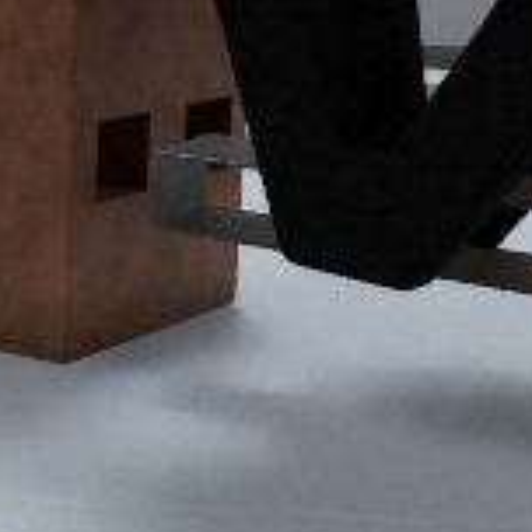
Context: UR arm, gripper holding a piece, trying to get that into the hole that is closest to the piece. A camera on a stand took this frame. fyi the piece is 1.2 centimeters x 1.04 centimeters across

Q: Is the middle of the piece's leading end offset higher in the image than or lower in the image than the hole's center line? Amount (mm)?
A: lower, 2.6 mm

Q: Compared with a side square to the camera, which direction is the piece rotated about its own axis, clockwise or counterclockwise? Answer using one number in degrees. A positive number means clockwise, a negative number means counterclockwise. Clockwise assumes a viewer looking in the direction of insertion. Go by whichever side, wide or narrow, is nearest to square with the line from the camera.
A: -17.1

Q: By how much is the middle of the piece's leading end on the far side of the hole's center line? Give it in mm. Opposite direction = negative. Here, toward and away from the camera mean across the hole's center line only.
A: -4.6

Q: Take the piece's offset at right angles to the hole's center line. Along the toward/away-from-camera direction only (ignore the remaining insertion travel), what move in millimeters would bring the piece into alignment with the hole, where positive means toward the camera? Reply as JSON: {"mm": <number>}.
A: {"mm": -4.6}

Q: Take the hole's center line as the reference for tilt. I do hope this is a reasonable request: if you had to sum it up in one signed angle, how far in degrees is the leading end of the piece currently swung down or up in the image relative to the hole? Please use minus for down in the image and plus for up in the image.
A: +4.3°

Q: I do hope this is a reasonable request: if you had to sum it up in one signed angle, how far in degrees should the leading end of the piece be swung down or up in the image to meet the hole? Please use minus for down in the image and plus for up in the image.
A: -4.3°

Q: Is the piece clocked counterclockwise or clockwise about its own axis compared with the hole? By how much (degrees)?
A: counterclockwise, 4.6°

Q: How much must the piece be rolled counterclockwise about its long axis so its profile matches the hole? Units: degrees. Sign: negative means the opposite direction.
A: -4.6

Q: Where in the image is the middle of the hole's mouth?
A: (123, 157)

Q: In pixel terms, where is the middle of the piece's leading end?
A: (178, 180)

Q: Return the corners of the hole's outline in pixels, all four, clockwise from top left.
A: (97, 122), (150, 111), (147, 190), (95, 204)

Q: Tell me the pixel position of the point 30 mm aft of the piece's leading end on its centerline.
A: (447, 220)

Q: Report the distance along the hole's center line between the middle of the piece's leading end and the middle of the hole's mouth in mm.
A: 10.4 mm

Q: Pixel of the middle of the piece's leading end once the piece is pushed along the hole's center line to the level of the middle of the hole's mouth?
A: (102, 174)

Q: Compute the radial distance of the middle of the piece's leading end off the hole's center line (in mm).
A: 5.3 mm
